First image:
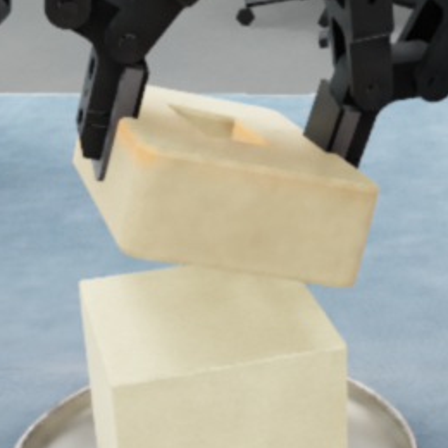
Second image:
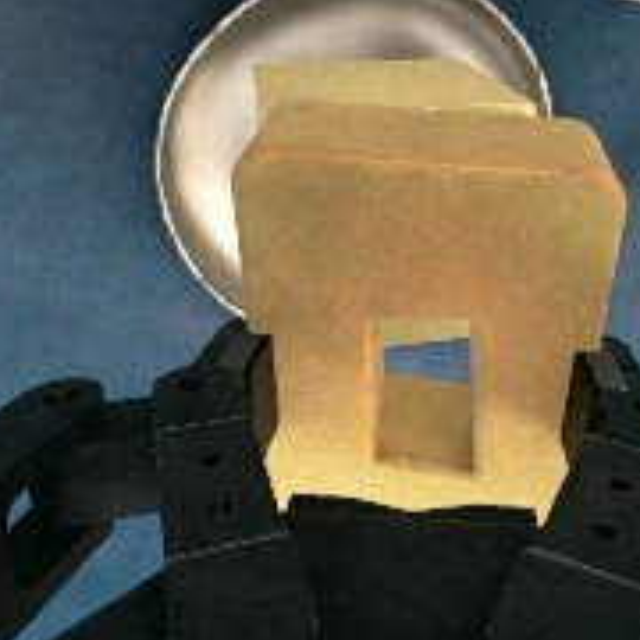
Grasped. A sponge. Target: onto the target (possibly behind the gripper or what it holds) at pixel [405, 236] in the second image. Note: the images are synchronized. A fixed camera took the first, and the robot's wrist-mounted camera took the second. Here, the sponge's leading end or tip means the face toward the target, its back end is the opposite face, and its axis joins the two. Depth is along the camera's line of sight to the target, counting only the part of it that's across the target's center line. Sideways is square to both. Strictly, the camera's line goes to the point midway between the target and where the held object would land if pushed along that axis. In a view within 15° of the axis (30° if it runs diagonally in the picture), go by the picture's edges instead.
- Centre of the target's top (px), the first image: (205, 310)
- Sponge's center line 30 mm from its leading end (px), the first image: (222, 126)
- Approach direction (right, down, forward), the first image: [0.02, 0.89, 0.46]
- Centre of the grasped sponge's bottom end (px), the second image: (423, 312)
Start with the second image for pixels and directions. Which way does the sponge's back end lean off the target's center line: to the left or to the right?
Left
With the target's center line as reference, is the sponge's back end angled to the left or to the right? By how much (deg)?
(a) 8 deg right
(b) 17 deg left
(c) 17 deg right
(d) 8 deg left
b
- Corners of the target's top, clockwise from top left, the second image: (263, 114), (539, 102), (518, 333), (280, 363)
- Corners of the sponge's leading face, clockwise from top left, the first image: (70, 162), (259, 192), (358, 291), (122, 259)
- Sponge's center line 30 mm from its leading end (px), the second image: (418, 401)
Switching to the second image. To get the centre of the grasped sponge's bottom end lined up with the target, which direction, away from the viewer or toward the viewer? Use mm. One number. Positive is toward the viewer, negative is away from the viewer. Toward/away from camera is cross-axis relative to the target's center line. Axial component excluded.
6.0
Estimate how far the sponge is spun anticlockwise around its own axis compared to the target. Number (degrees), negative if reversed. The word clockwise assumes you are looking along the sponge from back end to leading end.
0
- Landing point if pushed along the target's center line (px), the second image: (398, 262)
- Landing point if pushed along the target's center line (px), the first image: (206, 298)
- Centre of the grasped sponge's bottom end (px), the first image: (201, 221)
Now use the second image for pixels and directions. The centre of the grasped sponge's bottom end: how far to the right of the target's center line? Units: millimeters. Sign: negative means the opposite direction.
-5.2
